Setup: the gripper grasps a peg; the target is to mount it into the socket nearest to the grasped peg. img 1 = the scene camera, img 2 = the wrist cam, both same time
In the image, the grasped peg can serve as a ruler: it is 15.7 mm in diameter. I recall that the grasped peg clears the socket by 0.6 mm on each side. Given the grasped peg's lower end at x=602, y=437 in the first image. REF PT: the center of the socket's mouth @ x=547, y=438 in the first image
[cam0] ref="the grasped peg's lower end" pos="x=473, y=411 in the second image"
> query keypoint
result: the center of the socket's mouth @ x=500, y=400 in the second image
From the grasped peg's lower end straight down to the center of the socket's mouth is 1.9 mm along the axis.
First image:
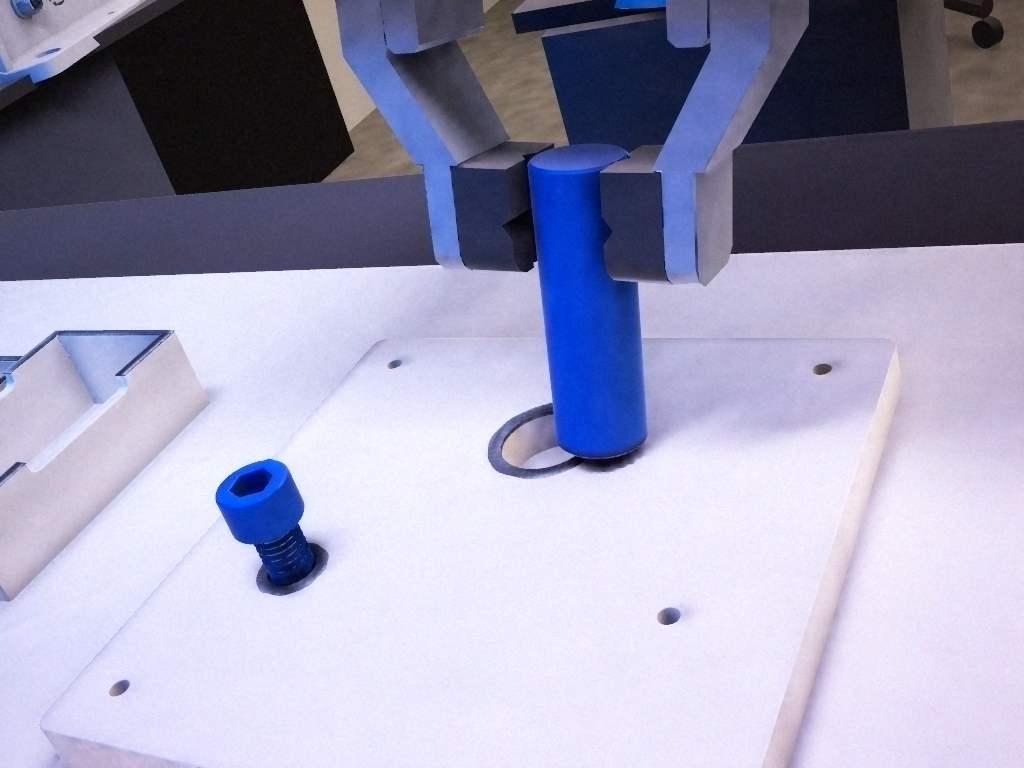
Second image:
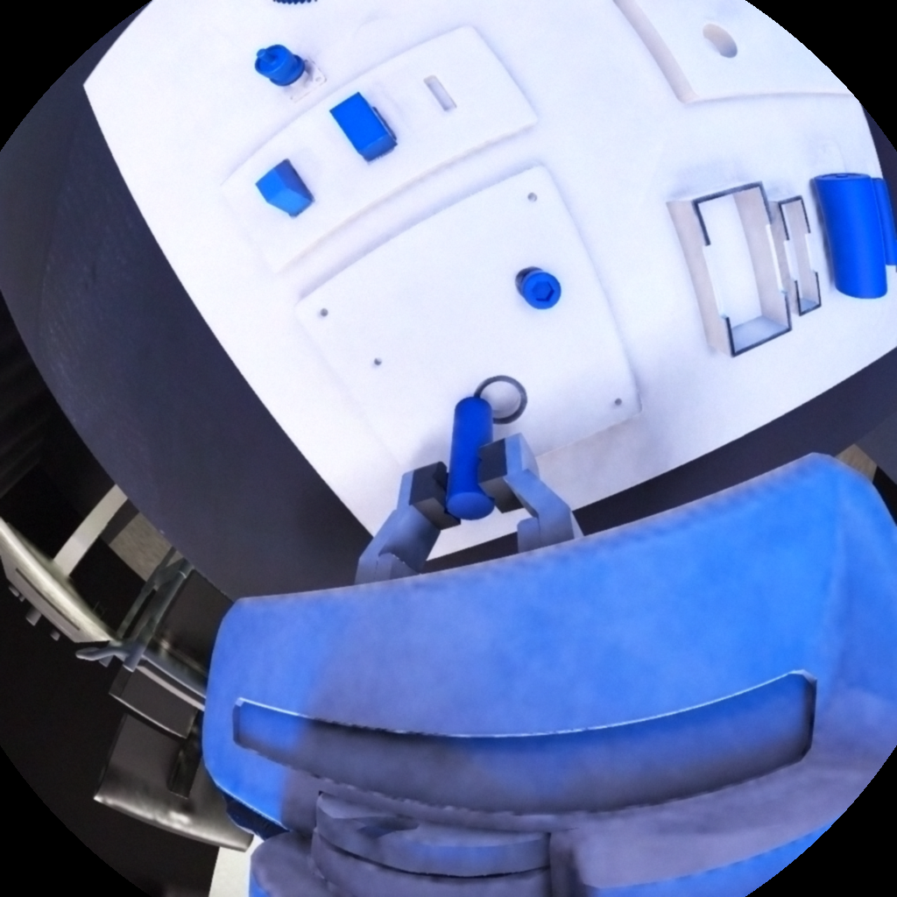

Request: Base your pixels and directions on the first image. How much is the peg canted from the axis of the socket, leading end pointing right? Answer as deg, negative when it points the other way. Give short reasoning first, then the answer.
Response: Leading end at x=602, y=437
30 mm back along its center line: x=587, y=273
If it were straight, that would be at x=558, y=287
The difference has a component of 32.4 px right
At about 6.29 px/mm, that's 32.4 / 6.29 = 5.2 mm
Its back end leans asin(5.2 / 30) = 10° that way, so its leading end points left
Answer: -10
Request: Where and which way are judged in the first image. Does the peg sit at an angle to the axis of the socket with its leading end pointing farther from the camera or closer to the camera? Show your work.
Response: If it were straight, the peg would be seen about 56° from end-on
It's seen about 61° from end-on
Its back end leans 61 - 56 = 5° farther from the camera, so its leading end points closer to the camera
Answer: closer
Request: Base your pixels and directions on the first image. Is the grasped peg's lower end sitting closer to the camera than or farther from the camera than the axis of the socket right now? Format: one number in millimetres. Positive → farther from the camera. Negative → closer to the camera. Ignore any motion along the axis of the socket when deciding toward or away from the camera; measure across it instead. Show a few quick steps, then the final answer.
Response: The first image: leading end at x=602, y=437, socket at x=547, y=438
The second image: leading end at x=473, y=411, socket at x=500, y=400
Let g be the gap along the axis, d the offset away from the first image's camera, and s the offset to the right in the first image
s ≈ 9.3 mm
In the first image it looks -2.7 mm out along the axis: 0.83 g + 0.55 d - 0.01 s = -2.7
In the second image it looks -11.6 mm across the axis (right is positive): 0.77 d - 0.64 s = -11.6
Solving: g = 1.7 mm, d = -7.3 mm
Answer: -7.3
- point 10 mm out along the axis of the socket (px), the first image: x=532, y=392
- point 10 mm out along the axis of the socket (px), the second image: x=501, y=411
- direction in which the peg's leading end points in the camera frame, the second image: [0.07, -0.69, 0.72]
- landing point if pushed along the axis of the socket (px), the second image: x=473, y=409
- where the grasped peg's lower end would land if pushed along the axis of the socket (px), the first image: x=604, y=446
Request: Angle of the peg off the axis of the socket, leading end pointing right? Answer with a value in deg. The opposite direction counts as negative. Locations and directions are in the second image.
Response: 2
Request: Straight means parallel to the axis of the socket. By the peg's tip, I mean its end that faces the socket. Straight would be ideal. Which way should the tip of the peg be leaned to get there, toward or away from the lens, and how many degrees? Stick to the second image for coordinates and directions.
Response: Away from the lens, 11°
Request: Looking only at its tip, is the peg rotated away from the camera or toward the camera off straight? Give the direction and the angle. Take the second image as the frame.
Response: Toward the camera, 11°
